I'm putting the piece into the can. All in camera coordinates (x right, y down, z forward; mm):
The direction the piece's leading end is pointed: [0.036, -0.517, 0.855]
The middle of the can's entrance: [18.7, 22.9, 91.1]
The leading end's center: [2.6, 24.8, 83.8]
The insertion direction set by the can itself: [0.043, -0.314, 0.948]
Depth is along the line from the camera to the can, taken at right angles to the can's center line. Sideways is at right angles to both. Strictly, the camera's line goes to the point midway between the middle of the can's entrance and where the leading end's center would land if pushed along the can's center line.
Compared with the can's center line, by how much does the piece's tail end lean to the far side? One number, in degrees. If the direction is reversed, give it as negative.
13

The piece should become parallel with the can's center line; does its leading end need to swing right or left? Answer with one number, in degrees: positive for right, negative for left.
-1

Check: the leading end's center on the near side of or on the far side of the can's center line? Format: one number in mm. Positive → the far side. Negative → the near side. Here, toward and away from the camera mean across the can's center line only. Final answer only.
-2.8

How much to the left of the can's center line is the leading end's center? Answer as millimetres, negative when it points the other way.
15.5
